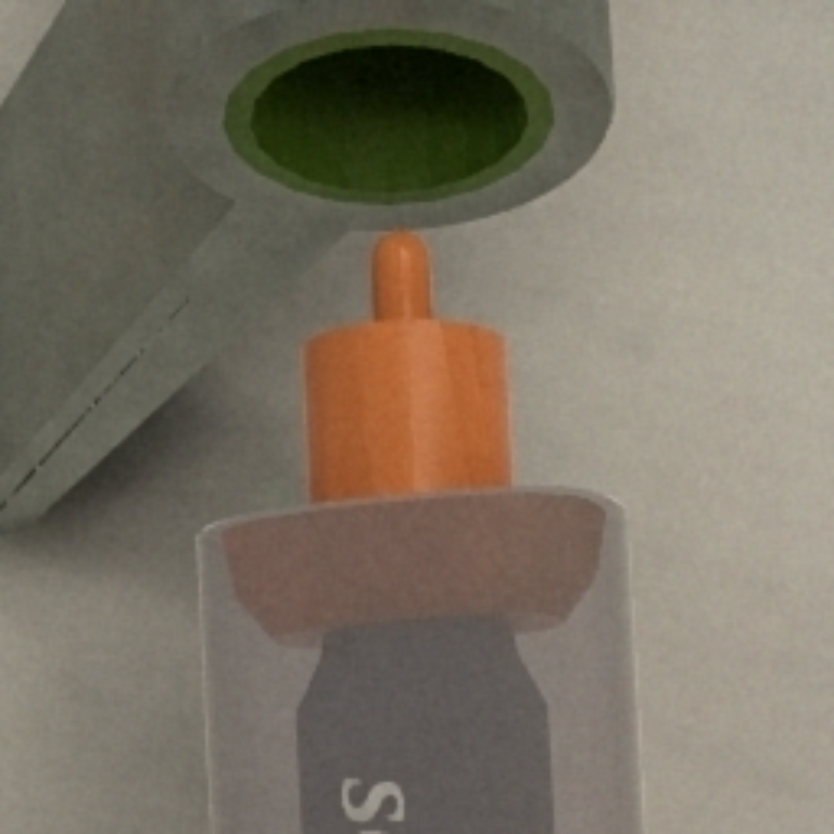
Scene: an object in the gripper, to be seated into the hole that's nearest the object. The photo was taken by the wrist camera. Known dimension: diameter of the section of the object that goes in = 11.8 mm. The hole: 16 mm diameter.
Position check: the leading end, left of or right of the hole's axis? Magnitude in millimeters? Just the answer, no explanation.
0.2 mm right
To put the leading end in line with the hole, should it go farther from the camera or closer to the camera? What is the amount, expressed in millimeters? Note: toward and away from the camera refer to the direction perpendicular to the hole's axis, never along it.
0.4 mm closer
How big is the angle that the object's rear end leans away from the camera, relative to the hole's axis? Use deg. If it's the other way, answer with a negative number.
10
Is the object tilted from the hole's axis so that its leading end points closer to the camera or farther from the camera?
closer
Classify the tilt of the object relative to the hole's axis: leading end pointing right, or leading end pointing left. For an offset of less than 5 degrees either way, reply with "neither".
neither
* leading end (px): [398, 231]
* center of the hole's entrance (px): [389, 122]
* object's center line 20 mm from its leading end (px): [416, 575]
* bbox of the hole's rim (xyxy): [251, 45, 526, 191]
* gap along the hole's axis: 6.8 mm
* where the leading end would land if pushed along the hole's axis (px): [393, 125]
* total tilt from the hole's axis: 10 degrees
